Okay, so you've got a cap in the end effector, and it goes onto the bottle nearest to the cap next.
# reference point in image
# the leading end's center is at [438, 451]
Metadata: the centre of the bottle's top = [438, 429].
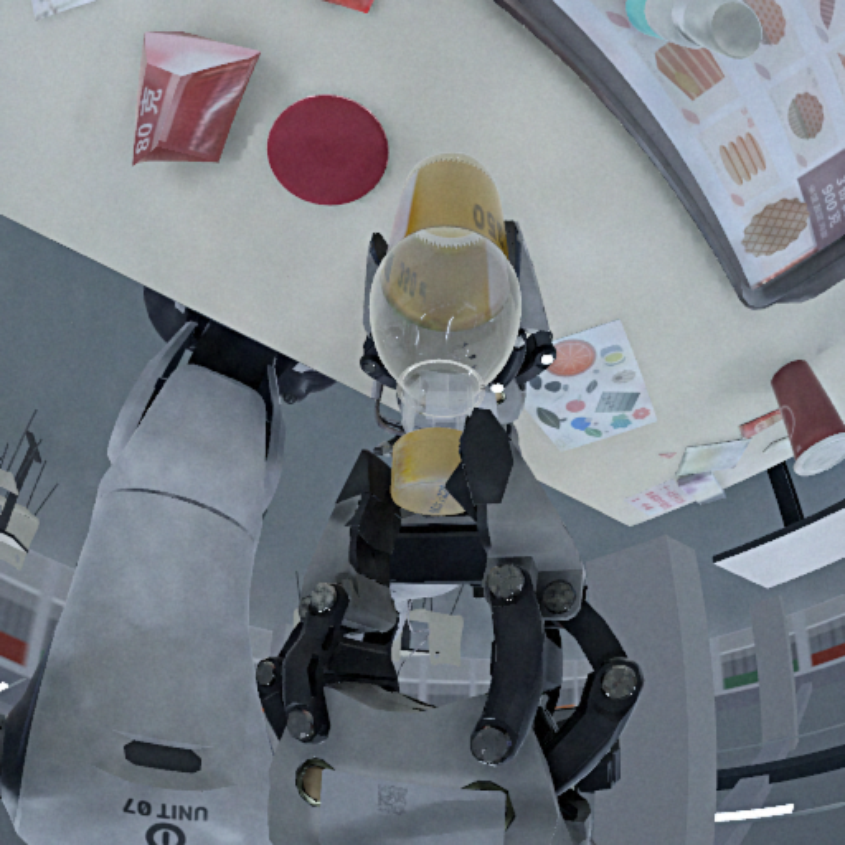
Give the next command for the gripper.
Shift the cap 4 mm toward the viewer. Then slide it straight on.
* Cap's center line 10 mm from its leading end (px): [437, 479]
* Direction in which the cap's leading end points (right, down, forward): [0.03, -0.83, 0.55]
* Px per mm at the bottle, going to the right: 3.1
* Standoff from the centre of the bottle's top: 5 mm
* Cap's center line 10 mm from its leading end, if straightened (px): [437, 478]
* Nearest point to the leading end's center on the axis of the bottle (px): [438, 444]
